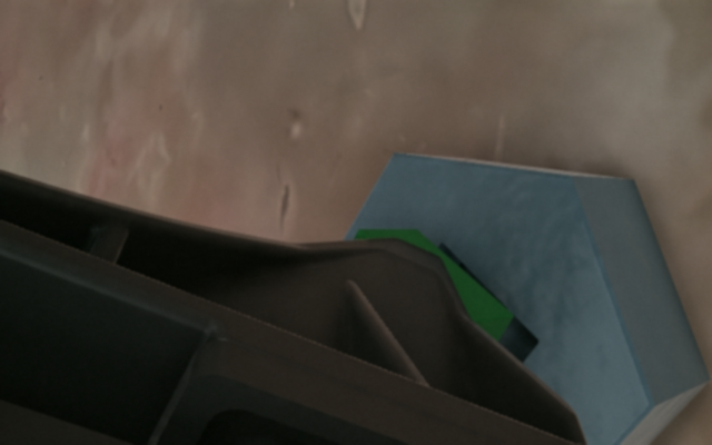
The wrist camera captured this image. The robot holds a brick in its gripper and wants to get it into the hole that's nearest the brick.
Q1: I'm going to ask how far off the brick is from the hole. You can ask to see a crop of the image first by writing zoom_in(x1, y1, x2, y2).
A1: zoom_in(250, 65, 630, 445)
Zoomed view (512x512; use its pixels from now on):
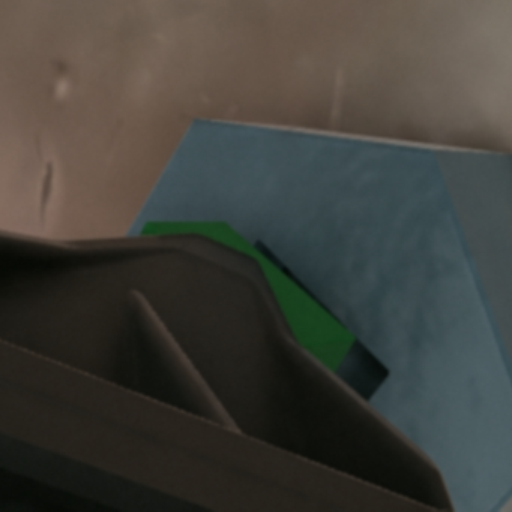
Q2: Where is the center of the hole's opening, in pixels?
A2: [270, 372]
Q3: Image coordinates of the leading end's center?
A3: [243, 352]
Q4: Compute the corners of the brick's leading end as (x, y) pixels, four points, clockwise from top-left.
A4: [224, 220], [357, 337], [263, 488], [147, 364]
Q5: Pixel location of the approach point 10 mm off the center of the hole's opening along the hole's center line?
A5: [234, 380]
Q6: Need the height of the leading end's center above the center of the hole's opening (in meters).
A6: 0.0069
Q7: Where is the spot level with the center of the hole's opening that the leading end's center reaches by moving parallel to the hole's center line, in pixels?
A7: [267, 347]
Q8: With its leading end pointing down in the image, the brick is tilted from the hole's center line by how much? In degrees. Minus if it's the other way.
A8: 1
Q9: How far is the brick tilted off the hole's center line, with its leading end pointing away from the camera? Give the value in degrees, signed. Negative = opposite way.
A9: -1
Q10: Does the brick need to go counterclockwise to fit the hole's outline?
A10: No
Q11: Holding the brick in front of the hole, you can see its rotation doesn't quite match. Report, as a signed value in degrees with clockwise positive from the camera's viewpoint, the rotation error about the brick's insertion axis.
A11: -5 degrees
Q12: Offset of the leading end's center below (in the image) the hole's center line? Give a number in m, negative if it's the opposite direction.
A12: -0.0042
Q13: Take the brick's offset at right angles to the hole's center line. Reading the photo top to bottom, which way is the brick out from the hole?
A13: Toward the top
